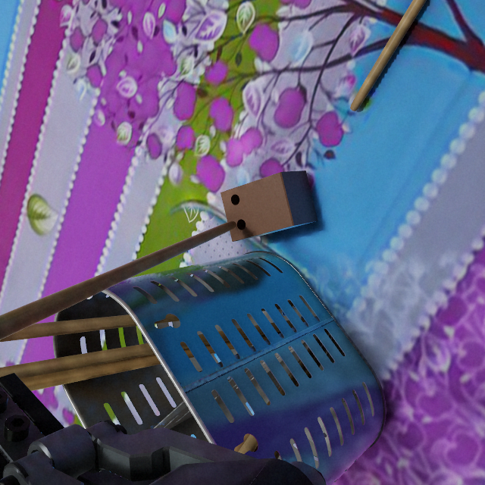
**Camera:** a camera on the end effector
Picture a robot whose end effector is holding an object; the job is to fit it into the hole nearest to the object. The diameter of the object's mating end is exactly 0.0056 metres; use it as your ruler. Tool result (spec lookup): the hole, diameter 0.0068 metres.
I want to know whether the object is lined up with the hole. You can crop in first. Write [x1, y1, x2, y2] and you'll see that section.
[180, 180, 280, 280]
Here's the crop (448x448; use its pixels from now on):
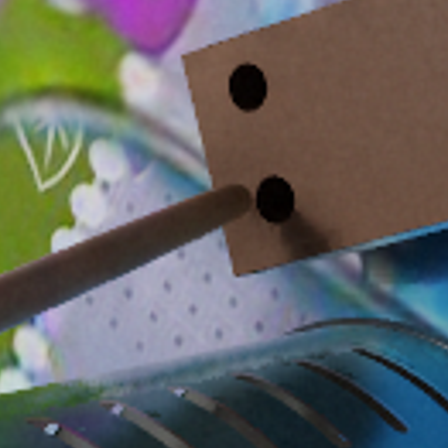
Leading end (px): [241, 197]
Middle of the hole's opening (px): [275, 200]
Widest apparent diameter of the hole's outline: 49 px
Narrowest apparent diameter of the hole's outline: 39 px
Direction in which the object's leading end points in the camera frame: [0.41, -0.22, 0.89]
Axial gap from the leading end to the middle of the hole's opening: 3.7 mm
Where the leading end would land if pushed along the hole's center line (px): [258, 194]
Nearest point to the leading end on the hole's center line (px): [258, 202]
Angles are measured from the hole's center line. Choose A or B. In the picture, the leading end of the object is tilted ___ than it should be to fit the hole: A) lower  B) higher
B
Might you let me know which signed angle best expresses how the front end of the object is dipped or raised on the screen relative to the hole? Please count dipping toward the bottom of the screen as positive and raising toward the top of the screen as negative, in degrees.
-7°
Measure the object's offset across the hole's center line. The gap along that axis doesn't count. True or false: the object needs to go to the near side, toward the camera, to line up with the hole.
True
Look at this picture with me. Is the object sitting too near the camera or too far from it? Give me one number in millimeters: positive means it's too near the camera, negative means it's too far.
-2.8 mm
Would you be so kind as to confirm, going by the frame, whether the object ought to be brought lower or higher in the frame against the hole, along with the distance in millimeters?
Lower, 1.1 mm
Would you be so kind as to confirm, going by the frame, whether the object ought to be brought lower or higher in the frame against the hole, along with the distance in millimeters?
Lower, 1.1 mm
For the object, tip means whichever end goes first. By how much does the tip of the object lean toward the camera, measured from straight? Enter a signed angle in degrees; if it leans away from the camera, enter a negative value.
-11°
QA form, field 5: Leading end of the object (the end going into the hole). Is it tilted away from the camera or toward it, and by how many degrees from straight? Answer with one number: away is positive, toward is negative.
11°
